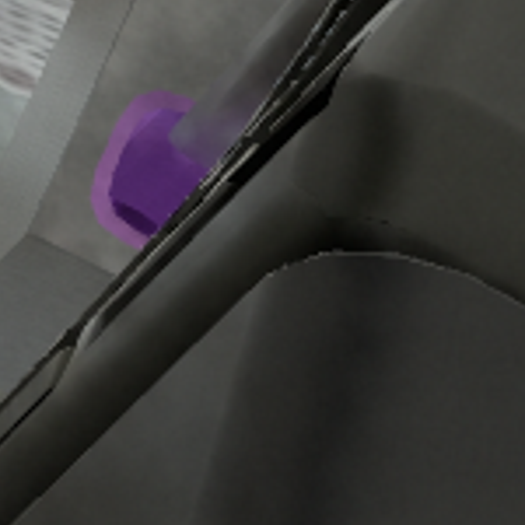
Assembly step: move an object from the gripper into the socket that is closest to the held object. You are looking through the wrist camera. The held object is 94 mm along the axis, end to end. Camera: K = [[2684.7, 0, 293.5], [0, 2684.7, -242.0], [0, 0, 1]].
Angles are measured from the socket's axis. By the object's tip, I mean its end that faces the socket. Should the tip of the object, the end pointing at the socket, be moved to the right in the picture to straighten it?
Yes

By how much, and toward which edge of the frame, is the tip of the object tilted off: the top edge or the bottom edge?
7° toward the bottom edge

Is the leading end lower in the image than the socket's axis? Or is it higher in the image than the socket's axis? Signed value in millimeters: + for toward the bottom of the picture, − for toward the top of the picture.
-1

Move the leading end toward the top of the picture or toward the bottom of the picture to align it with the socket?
down

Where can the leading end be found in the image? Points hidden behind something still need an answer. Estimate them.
(210, 154)

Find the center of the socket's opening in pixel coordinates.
(182, 181)

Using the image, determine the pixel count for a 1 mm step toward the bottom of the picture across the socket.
13.6

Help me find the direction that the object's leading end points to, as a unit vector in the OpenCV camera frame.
[-0.43, 0.46, 0.78]
